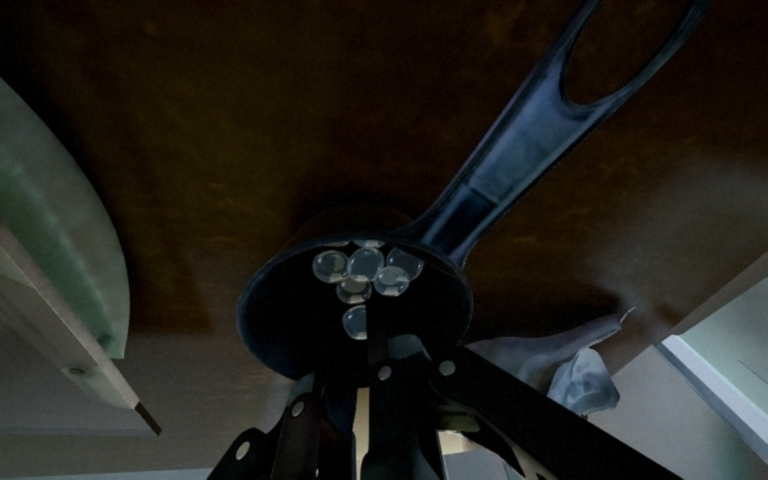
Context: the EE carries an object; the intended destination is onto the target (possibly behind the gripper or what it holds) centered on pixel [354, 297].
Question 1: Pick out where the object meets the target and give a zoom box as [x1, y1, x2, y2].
[300, 260, 400, 360]
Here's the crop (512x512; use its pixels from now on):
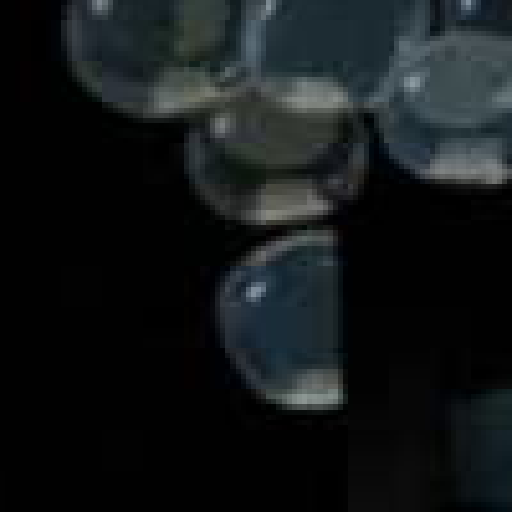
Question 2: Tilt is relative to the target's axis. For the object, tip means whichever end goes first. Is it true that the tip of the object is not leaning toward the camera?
Yes
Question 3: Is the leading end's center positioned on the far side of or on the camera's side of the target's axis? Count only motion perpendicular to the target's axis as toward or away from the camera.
far side
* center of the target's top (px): x=276, y=193
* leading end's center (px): x=319, y=293
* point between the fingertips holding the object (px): x=318, y=308
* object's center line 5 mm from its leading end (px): x=319, y=331
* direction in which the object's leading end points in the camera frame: [-0.08, -0.43, 0.90]
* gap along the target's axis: 10.6 mm
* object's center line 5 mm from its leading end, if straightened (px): x=319, y=338
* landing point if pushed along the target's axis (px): x=319, y=207
